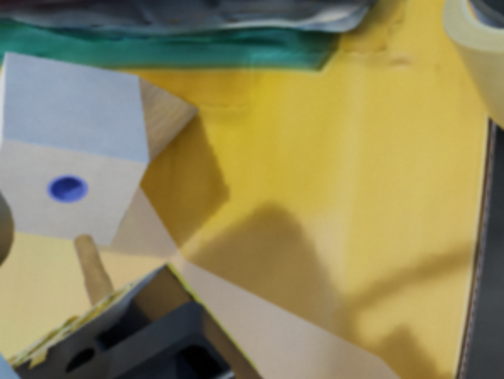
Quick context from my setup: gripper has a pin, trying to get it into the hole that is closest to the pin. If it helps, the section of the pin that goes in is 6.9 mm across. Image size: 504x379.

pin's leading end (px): [82, 239]
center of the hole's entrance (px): [67, 189]
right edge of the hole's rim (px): [84, 188]
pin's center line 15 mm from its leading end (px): [97, 283]
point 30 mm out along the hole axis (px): [69, 271]
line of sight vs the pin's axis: 55°
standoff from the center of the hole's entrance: 21 mm
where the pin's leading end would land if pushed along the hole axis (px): [80, 183]
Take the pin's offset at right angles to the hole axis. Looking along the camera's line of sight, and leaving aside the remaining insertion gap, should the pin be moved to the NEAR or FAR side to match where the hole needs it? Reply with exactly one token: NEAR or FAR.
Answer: FAR
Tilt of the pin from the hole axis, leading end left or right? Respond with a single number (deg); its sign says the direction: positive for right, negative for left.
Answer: -14
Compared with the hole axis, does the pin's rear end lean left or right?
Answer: right
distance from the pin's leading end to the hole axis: 4 mm
